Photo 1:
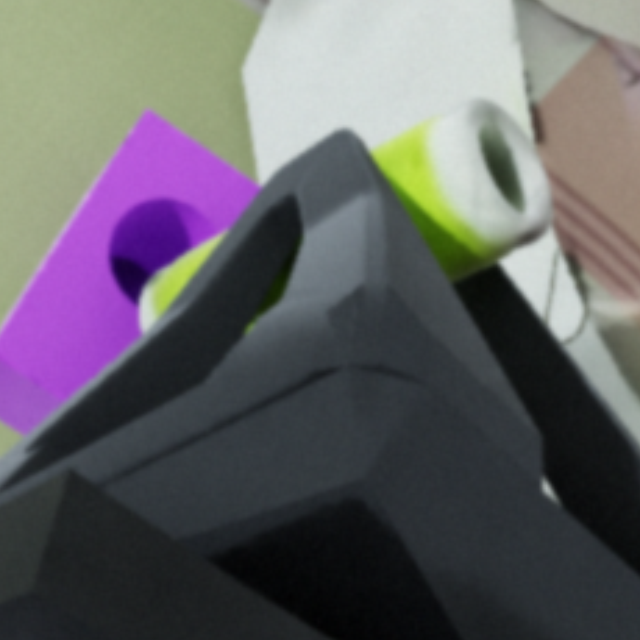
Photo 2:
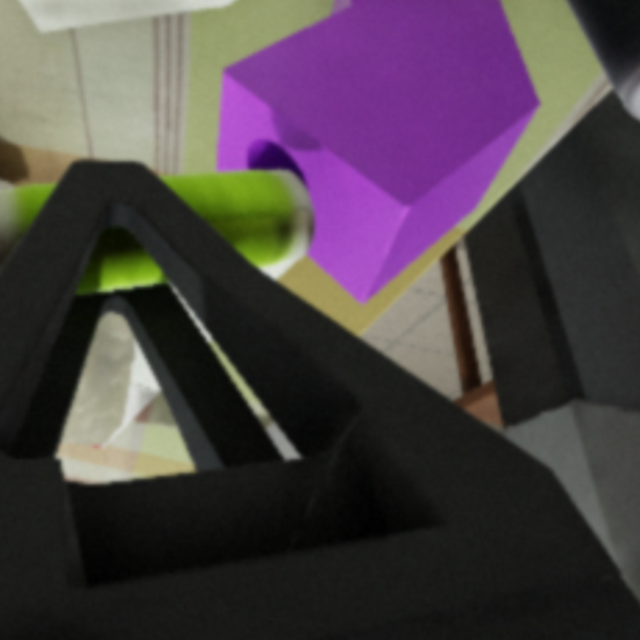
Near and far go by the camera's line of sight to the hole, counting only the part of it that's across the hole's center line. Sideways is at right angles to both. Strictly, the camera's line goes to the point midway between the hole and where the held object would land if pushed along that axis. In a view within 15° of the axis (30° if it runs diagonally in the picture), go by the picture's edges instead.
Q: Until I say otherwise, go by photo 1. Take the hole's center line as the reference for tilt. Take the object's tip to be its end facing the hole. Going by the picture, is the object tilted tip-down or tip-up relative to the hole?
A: tip-down
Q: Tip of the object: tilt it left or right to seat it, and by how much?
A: Right by 22°
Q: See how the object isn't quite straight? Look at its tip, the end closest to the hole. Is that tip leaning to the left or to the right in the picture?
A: Left
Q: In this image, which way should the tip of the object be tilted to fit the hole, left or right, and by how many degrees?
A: Right, 22 degrees
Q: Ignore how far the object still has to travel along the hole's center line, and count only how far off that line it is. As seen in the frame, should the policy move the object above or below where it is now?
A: Above
